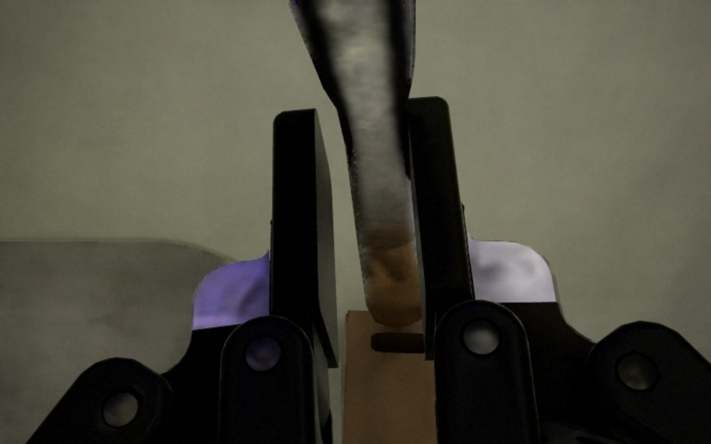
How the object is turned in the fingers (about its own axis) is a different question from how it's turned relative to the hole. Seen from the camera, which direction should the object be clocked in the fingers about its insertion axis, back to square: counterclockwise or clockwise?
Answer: clockwise

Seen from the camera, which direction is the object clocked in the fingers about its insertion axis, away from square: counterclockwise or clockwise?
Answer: counterclockwise

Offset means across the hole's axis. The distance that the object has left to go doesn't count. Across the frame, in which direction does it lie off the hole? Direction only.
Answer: left

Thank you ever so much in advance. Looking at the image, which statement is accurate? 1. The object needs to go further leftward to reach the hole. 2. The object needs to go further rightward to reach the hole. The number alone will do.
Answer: 2

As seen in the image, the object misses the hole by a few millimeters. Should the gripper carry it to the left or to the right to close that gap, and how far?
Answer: To the right, 1.4 mm

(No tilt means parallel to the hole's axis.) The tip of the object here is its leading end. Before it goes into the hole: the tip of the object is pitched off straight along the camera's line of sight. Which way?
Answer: Away from the lens

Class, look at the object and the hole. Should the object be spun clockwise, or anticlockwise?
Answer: clockwise

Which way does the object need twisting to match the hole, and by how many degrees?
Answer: Clockwise, 5°

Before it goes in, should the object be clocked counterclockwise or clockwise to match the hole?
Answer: clockwise

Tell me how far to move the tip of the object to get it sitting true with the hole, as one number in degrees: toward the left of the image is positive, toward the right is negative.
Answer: 4°

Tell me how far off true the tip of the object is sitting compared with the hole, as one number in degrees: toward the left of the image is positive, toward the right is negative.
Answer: -4°

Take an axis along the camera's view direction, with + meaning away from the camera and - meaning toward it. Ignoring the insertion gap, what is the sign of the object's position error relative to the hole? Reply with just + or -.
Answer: +

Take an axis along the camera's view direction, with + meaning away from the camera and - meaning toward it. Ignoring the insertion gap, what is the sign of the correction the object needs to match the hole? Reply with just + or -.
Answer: -
